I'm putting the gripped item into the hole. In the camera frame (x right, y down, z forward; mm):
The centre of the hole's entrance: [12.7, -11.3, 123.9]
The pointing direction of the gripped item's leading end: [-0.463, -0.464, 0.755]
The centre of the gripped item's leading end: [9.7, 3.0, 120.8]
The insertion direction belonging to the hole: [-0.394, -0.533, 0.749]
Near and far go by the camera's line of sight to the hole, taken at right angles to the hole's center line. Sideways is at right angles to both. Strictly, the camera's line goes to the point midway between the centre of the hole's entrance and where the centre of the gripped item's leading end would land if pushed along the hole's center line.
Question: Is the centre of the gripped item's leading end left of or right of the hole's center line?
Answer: Left
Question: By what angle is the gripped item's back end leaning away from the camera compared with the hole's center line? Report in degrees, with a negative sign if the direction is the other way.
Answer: 0
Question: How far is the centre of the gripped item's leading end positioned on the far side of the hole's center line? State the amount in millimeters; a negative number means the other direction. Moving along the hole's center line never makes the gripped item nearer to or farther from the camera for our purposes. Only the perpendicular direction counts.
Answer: 3.7
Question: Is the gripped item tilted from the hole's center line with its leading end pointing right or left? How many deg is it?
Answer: 6° left
